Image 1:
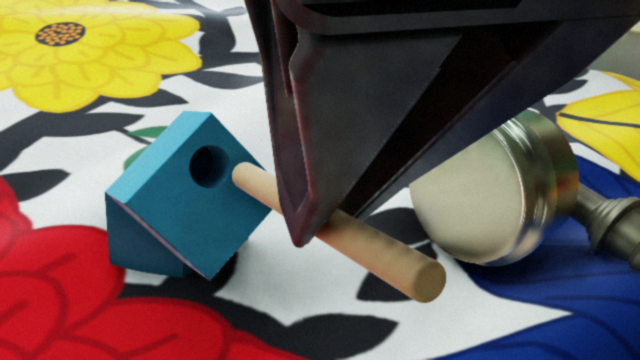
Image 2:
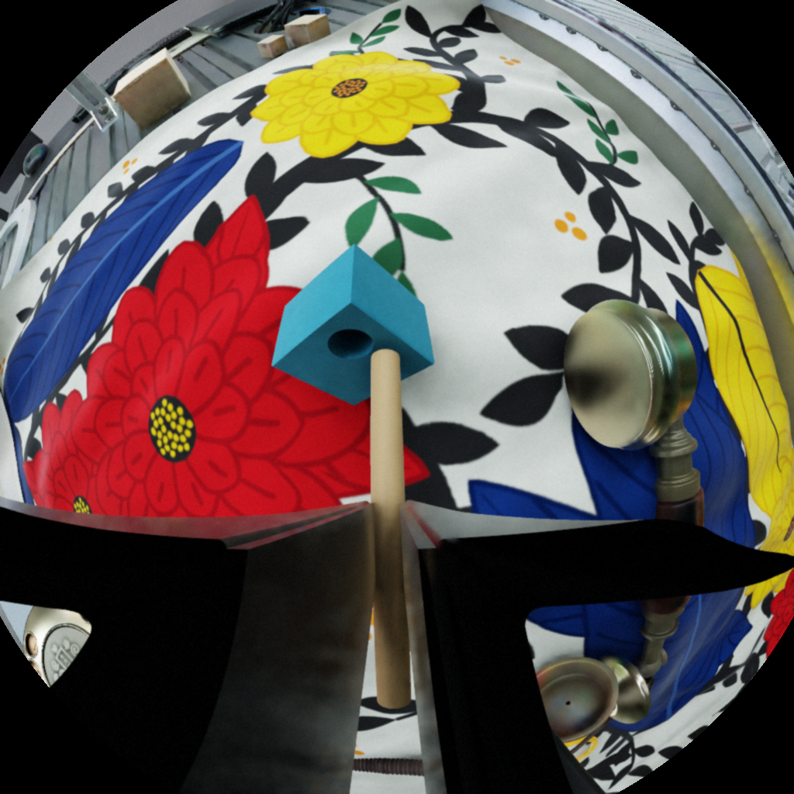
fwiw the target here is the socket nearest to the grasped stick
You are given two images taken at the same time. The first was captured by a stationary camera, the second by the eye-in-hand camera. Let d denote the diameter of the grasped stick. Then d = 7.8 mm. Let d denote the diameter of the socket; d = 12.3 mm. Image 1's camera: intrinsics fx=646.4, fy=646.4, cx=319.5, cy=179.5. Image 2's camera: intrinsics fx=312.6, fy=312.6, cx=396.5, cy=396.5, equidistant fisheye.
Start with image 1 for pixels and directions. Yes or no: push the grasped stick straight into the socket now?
No. Tilt the grasped stick's tail end 6.4 degrees up in the image, pivoting on its leading end. Move the grasped stick 9.8 mm towards the camera. Then slide it straight in.
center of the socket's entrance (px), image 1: (210, 166)
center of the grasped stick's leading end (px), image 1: (243, 174)
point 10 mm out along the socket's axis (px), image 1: (222, 170)
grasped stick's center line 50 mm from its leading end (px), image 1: (324, 221)
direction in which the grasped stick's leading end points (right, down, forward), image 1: [-0.46, -0.21, 0.86]
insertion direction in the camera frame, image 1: [-0.49, -0.11, 0.87]
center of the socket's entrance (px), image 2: (350, 344)
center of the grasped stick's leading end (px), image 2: (385, 355)
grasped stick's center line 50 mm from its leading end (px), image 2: (389, 551)
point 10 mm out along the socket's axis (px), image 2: (349, 375)
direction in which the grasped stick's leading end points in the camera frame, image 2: [-0.03, -0.91, 0.42]
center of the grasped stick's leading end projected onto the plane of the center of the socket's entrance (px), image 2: (385, 350)
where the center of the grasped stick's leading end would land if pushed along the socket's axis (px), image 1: (241, 174)
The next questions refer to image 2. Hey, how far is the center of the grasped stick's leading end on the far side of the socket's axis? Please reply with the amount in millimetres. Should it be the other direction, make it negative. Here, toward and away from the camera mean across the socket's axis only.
2.7
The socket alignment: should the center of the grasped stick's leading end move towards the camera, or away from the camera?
towards
